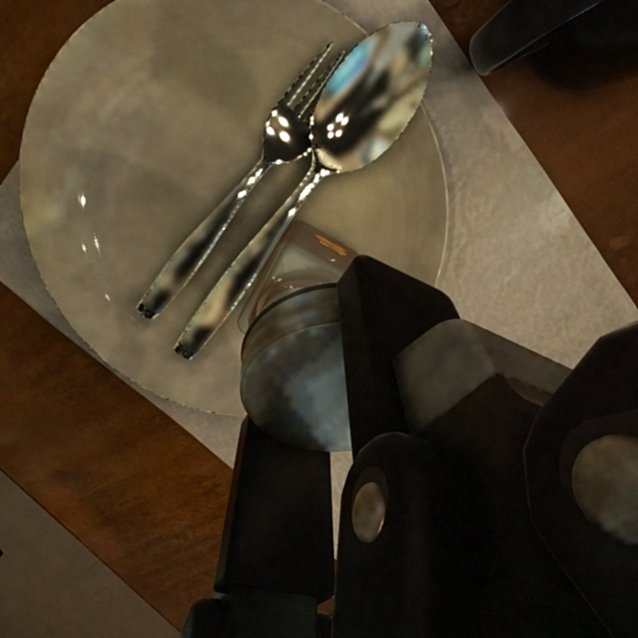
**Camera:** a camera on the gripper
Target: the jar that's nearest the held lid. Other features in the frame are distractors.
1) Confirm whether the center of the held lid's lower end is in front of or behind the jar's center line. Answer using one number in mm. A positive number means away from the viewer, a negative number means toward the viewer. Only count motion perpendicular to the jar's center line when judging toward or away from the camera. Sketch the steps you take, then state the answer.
Leading end at (336, 359), jar at (304, 334)
Gap along the axis ≈ 35.9 mm
Pushed straight on, it lands at (333, 309)
Its miss has a component of 26.7 px toward the viewer
Scale that way ≈ 2.86 px/mm
Offset = 26.7 / 2.86 = 9.3 mm
Answer: -9.3
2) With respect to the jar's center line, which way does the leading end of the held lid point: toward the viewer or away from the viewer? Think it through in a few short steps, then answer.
If it were straight, the held lid would be seen about 26° from end-on
It's seen about 45° from end-on
Its back end leans 45 - 26 = 19° away from the viewer, so its leading end points toward the viewer
Answer: Toward
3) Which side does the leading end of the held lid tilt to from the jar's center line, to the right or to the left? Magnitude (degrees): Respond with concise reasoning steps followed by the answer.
Leading end at (336, 359)
10 mm back along its center line: (340, 393)
If it were straight, that would be at (338, 380)
The difference has a component of 2.9 px to the right
At about 4.77 px/mm, that's 2.9 / 4.77 = 0.6 mm
Its back end leans asin(0.6 / 10) = 3° that way, so its leading end points to the left
Answer: Left, 3 deg
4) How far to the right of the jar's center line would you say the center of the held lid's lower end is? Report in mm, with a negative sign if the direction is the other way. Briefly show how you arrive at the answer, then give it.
Leading end at (336, 359), jar at (304, 334)
Gap along the axis ≈ 35.9 mm
Pushed straight on, it lands at (333, 309)
Its miss has a component of 28.4 px to the right
Scale that way ≈ 3.06 px/mm
Offset = 28.4 / 3.06 = 9.3 mm
Answer: 9.3
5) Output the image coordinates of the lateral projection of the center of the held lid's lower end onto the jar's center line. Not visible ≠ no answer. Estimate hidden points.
(295, 392)
